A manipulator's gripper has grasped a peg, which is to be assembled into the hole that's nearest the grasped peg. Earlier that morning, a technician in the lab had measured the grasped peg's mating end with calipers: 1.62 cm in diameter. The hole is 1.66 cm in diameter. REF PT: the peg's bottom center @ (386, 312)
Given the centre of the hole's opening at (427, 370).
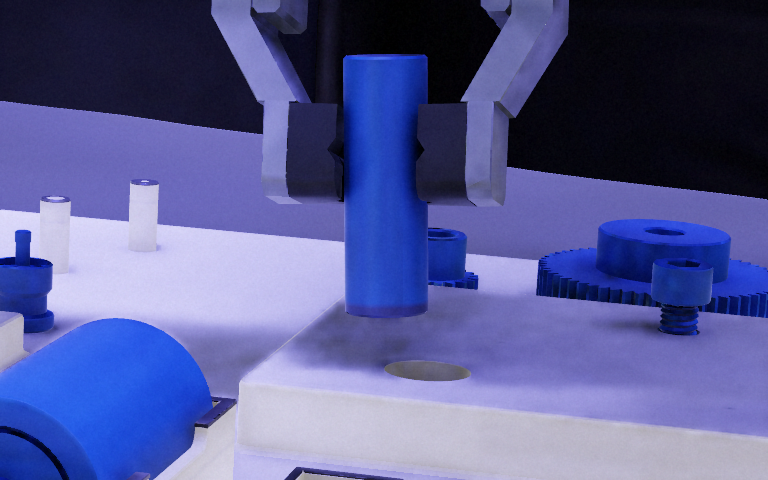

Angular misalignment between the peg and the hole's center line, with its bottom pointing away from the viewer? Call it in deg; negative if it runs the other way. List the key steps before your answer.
If it were straight, the peg would be seen about 78° from end-on
It's seen about 82° from end-on
Its back end leans 82 - 78 = 4° away from the viewer, so its bottom points toward the viewer
So: -4
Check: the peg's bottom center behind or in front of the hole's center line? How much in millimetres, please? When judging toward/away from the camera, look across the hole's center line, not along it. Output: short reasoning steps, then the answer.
Bottom at (386, 312), hole at (427, 370)
Gap along the axis ≈ 11.3 mm
Pushed straight in, it lands at (383, 369)
Its miss has a component of 1.5 px toward the viewer
Scale that way ≈ 1.22 px/mm
Offset = 1.5 / 1.22 = 1.2 mm
So: 1.2 mm in front
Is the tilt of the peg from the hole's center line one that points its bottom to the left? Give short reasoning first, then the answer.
Bottom at (386, 312)
30 mm back along its center line: (384, 158)
If it were straight, that would be at (395, 160)
The difference has a component of 10.5 px to the left
At about 5.2 px/mm, that's 10.5 / 5.2 = 2.0 mm
Its back end leans asin(2.0 / 30) = 4° that way, so its bottom points to the right
So: No
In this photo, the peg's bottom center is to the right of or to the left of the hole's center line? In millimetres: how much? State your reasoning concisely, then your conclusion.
Bottom at (386, 312), hole at (427, 370)
Gap along the axis ≈ 11.3 mm
Pushed straight in, it lands at (383, 369)
Its miss has a component of 44.2 px to the left
Scale that way ≈ 5.12 px/mm
Offset = 44.2 / 5.12 = 8.6 mm
So: 8.6 mm left
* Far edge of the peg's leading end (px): (387, 307)
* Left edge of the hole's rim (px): (384, 367)
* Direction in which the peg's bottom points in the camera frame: [0.01, 0.99, 0.11]
